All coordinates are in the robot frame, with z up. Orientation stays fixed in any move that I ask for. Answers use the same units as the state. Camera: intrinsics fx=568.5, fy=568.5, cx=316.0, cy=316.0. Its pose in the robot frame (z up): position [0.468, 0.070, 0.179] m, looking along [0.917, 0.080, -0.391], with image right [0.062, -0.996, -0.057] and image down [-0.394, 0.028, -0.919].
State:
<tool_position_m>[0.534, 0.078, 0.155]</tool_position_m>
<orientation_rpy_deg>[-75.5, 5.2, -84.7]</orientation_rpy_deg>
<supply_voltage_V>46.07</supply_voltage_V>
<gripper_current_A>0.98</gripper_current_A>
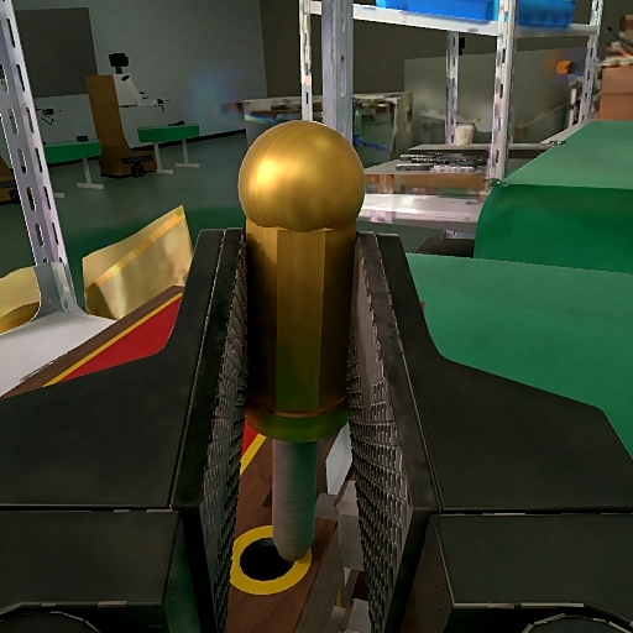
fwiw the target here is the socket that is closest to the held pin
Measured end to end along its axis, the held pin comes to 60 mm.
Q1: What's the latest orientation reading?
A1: [-75.5, 5.2, -84.7]
